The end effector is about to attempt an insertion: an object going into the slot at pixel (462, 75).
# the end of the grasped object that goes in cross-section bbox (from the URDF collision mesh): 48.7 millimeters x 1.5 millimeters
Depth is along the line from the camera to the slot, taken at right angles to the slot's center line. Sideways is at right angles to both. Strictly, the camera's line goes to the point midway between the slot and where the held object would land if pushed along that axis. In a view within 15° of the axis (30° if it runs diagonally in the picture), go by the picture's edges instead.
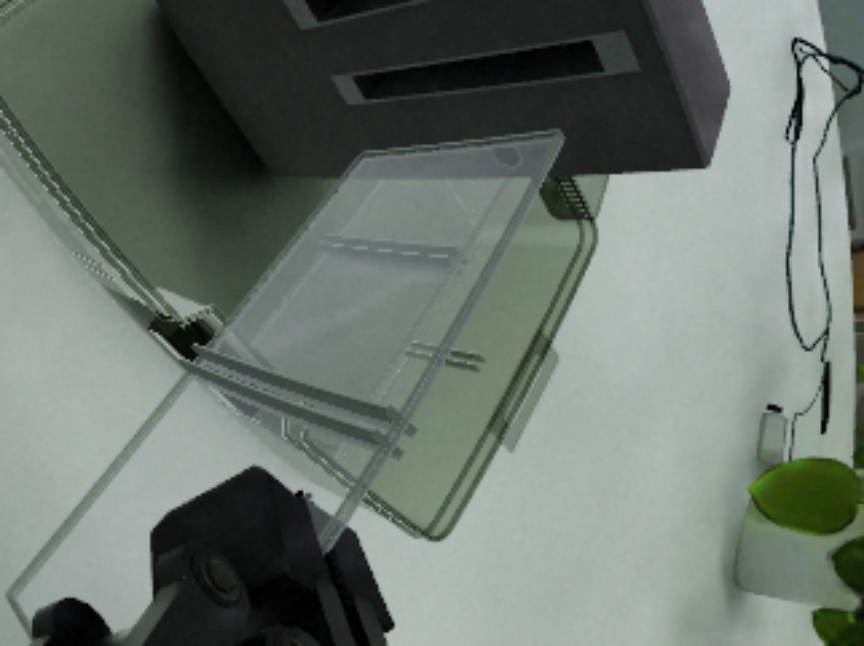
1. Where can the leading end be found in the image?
[451, 145]
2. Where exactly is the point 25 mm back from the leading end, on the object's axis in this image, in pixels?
[381, 248]
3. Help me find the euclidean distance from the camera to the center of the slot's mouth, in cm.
12.0 cm
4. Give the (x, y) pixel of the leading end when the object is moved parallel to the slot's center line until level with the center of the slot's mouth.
[464, 127]
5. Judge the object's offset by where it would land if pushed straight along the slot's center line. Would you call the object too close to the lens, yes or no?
No
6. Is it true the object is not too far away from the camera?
No
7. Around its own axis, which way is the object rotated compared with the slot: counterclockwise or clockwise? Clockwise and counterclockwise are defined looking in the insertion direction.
counterclockwise
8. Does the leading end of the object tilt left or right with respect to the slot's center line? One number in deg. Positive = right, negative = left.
-1
